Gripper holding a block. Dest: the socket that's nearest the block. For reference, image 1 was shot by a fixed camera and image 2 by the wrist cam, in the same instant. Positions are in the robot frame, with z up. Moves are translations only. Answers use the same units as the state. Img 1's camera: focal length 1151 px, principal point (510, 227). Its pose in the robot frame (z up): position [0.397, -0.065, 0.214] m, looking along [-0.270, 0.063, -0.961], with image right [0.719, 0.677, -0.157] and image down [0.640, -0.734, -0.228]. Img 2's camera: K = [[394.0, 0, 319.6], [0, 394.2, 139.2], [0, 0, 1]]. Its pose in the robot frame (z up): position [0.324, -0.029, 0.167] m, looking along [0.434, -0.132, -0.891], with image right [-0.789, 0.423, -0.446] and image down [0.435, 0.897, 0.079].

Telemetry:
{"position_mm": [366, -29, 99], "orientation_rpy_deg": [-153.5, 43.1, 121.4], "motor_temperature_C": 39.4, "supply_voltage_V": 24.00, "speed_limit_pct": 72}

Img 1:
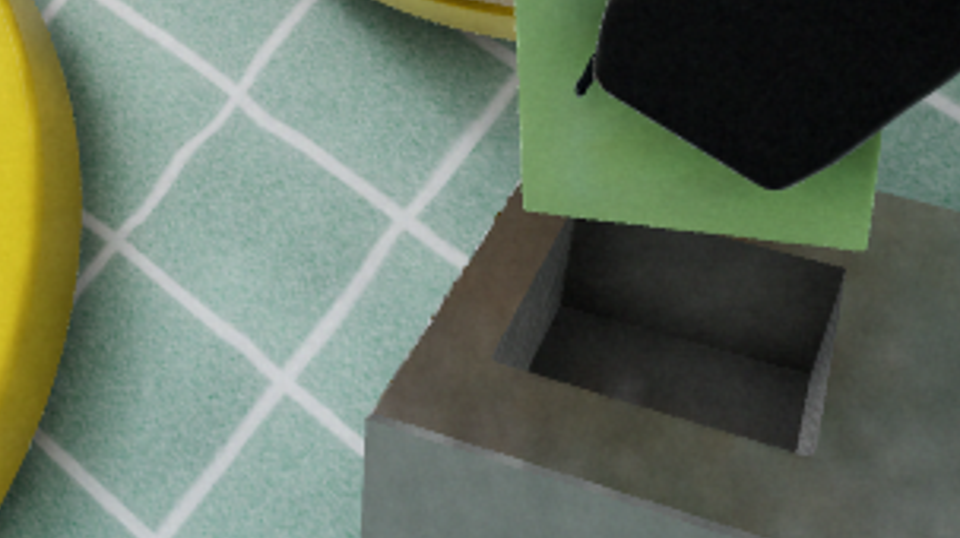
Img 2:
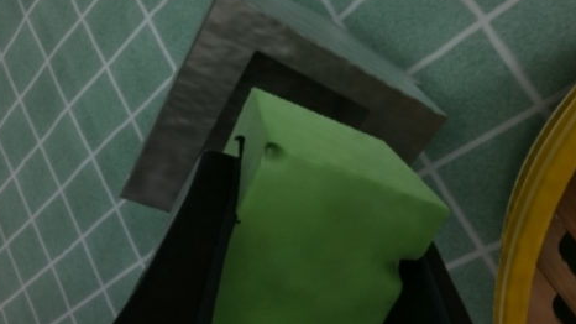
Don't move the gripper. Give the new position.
[366, -29, 99]
